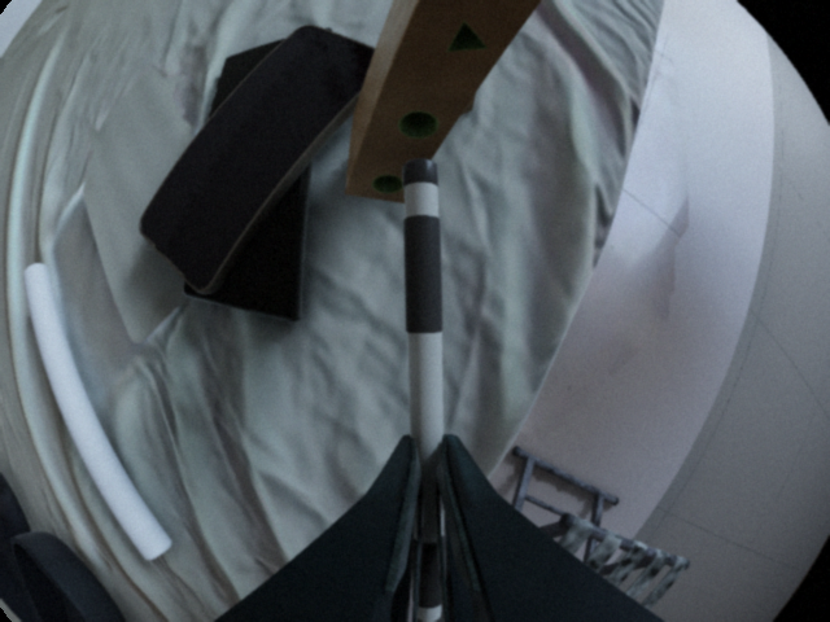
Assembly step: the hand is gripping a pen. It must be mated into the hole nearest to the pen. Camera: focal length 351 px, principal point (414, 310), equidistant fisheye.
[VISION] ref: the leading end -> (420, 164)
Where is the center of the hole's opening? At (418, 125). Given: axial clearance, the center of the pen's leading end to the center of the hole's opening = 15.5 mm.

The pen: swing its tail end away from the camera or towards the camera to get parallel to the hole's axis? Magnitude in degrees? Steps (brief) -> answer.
If it were straight, the pen would be seen about 50° from end-on
It's seen about 67° from end-on
Its tail end leans 67 - 50 = 17° away from the camera, so its leading end points towards the camera
So: 17° towards
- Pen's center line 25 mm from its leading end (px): (422, 250)
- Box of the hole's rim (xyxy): [400, 111, 436, 137]
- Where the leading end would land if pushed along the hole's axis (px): (418, 126)
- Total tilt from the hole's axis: 16°
